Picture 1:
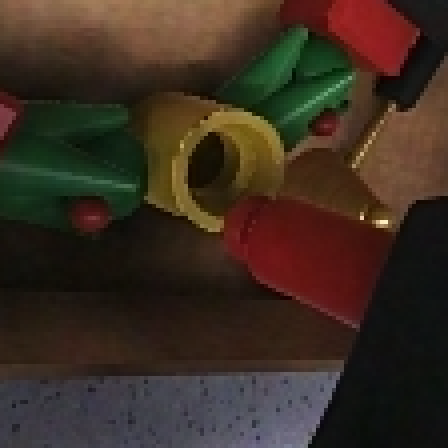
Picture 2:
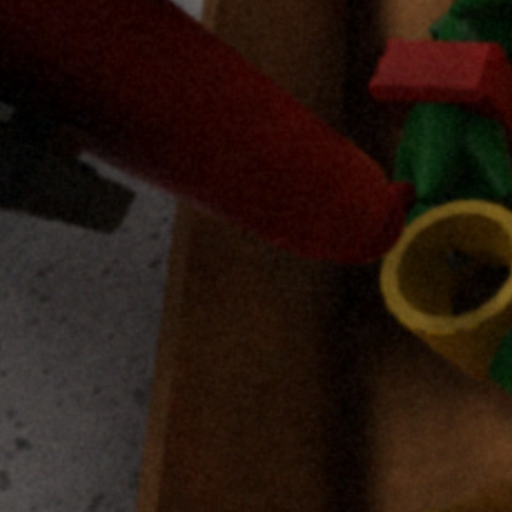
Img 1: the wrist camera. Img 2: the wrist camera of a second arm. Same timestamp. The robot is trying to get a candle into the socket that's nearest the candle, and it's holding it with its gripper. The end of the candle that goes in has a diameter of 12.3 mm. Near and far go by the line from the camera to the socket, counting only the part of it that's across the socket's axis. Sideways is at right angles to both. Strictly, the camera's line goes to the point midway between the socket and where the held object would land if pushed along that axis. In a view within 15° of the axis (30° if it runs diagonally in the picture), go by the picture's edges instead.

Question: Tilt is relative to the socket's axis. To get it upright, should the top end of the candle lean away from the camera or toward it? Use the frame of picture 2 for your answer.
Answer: away
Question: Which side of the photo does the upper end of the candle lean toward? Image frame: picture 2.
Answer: The left.
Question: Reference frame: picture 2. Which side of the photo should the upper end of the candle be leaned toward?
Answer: The right.
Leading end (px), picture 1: [246, 225]
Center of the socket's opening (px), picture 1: [232, 171]
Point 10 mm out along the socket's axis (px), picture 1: [258, 180]
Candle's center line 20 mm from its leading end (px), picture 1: [321, 256]
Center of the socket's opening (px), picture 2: [456, 263]
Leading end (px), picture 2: [367, 227]
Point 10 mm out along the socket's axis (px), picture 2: [430, 235]
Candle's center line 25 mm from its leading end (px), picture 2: [258, 158]
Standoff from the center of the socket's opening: 13 mm
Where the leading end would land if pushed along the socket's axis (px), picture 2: [405, 263]
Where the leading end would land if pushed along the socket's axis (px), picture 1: [213, 210]
